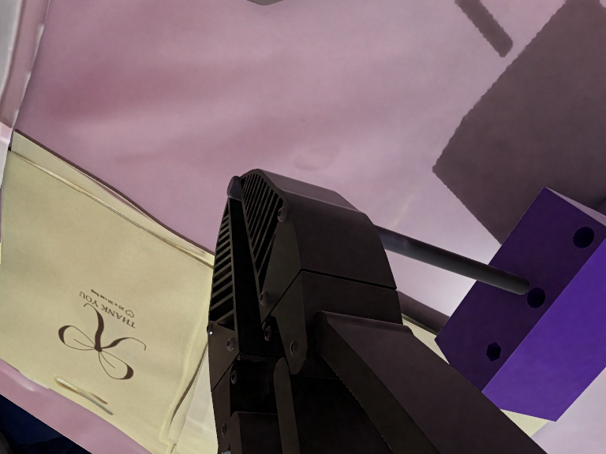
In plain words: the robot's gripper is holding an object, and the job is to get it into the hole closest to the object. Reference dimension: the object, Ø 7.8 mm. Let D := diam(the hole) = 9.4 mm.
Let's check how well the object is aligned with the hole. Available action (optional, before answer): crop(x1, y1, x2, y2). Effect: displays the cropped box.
crop(460, 240, 560, 340)
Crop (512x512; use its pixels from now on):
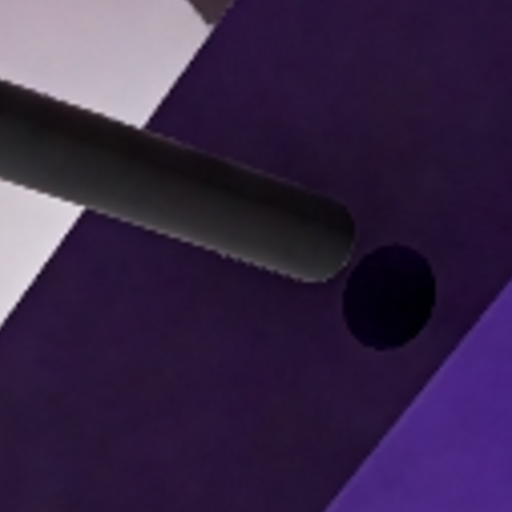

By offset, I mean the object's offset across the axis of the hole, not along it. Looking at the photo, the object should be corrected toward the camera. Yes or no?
Yes

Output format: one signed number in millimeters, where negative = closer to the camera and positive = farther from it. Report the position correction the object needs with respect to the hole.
-3

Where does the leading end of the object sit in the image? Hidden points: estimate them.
(323, 240)

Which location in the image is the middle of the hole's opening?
(388, 296)

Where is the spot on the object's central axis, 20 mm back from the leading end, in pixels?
(156, 183)

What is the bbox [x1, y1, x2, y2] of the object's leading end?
[287, 196, 361, 285]

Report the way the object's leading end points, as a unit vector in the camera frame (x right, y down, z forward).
[0.88, 0.29, 0.37]

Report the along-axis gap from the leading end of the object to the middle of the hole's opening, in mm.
6 mm

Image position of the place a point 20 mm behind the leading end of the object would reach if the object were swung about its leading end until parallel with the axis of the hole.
(156, 179)

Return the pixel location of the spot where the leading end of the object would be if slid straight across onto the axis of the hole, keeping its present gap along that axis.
(341, 280)

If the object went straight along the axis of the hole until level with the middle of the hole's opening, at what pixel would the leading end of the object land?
(370, 257)
